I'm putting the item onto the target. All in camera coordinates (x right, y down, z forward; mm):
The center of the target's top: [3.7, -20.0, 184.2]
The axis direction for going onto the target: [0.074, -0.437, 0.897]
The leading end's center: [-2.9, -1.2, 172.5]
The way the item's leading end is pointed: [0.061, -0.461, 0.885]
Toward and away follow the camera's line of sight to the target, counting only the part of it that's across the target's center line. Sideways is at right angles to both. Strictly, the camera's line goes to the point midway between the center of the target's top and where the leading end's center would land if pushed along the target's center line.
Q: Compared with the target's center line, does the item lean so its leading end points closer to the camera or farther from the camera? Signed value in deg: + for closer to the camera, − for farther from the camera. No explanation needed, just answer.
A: +1
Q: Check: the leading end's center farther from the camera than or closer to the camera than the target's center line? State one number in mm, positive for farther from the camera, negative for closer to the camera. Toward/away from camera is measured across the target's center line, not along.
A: +12.5
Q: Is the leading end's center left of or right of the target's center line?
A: Left
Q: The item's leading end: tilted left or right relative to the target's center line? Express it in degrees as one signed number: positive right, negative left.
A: -1
